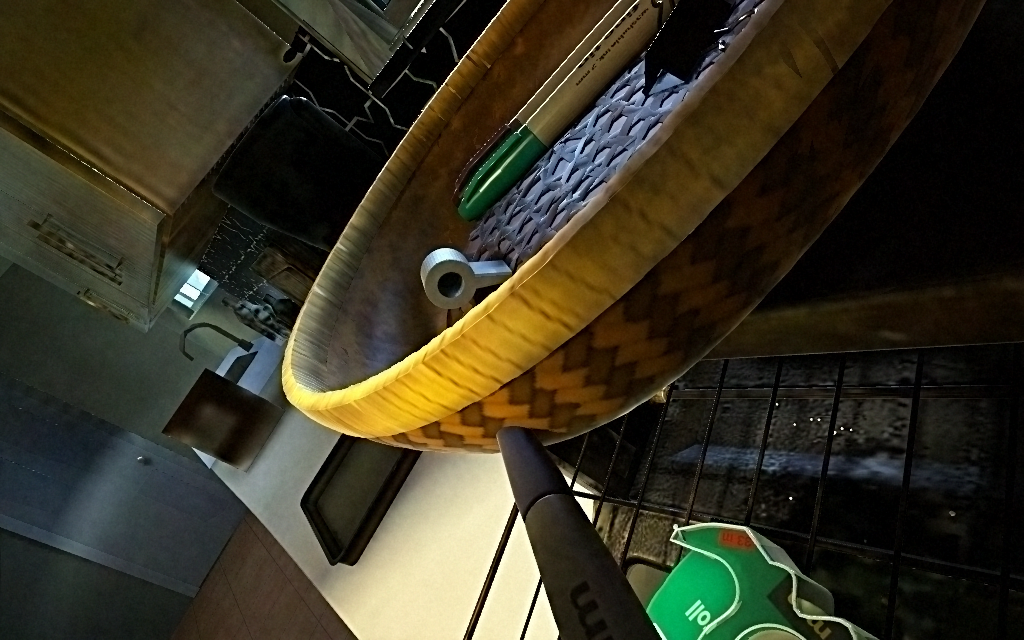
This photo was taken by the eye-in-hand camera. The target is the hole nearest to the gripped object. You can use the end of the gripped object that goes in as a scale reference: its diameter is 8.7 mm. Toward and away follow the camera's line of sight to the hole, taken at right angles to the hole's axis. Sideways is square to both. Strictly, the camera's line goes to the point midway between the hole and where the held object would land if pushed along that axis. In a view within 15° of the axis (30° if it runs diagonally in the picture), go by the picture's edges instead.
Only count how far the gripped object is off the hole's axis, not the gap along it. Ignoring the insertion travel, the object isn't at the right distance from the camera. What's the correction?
Move it farther from the camera.
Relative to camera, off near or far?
Near
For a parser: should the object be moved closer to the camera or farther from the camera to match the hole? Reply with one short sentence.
It should be moved farther from the camera.
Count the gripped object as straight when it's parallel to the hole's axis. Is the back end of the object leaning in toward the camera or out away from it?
away
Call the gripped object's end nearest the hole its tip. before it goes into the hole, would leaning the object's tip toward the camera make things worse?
yes
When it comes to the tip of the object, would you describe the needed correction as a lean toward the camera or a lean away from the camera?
Away
